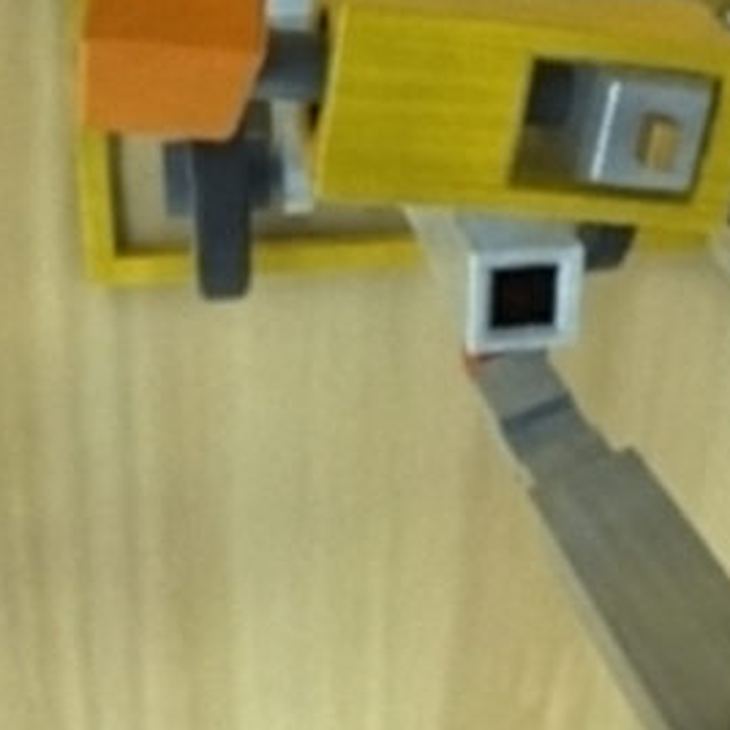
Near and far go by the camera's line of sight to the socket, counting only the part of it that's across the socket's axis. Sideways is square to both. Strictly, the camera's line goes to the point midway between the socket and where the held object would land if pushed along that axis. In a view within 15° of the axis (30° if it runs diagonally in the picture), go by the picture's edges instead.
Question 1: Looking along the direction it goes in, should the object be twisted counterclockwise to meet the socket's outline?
No.
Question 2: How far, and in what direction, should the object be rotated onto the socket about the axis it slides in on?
17 degrees clockwise
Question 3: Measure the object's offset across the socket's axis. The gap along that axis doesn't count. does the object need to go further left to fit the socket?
no
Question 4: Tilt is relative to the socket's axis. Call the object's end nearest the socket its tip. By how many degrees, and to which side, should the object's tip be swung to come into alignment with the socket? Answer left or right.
4 degrees, right
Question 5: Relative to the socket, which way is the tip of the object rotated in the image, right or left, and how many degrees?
Left, 4 degrees
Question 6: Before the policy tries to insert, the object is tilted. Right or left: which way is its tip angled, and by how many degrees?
Left, 4 degrees
